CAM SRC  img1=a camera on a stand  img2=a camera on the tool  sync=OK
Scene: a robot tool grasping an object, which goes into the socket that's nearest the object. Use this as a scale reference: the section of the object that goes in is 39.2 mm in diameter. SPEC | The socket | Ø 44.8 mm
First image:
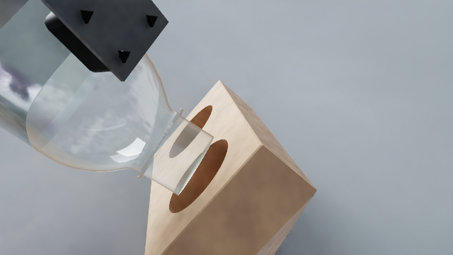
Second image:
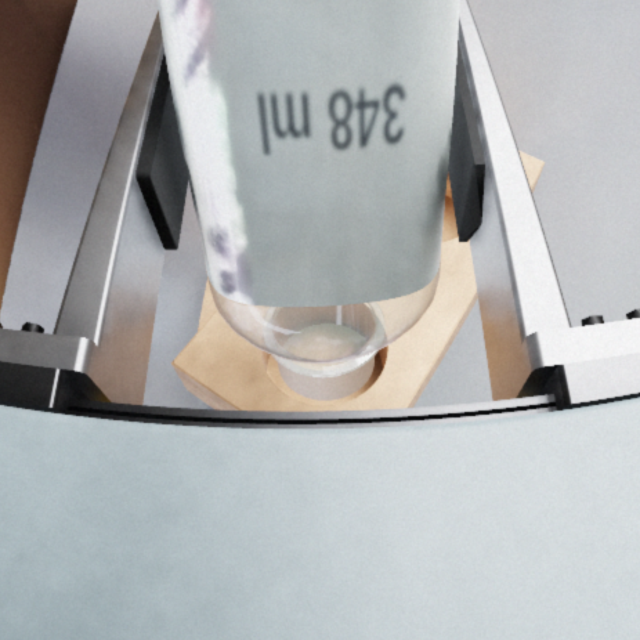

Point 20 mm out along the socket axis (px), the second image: [323, 325]
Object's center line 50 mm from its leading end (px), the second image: [320, 266]
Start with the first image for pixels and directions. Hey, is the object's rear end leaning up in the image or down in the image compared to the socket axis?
Down
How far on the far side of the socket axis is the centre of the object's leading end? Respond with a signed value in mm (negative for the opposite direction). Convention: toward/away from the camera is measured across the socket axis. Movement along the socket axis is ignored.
-7.0
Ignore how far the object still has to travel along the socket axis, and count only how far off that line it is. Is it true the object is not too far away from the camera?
Yes
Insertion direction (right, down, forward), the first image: [0.74, 0.61, 0.28]
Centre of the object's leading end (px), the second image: [326, 360]
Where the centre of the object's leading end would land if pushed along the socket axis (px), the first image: [205, 172]
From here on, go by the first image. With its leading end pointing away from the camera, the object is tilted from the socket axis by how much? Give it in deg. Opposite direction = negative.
-13
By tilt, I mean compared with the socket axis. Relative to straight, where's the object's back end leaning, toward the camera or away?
It's leaning away from the camera.
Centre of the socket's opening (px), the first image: [197, 174]
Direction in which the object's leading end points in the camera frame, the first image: [0.85, 0.53, 0.07]
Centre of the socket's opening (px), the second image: [324, 346]
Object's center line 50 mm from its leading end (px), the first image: [106, 110]
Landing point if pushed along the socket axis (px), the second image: [326, 366]
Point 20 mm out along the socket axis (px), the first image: [166, 151]
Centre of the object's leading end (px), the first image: [196, 165]
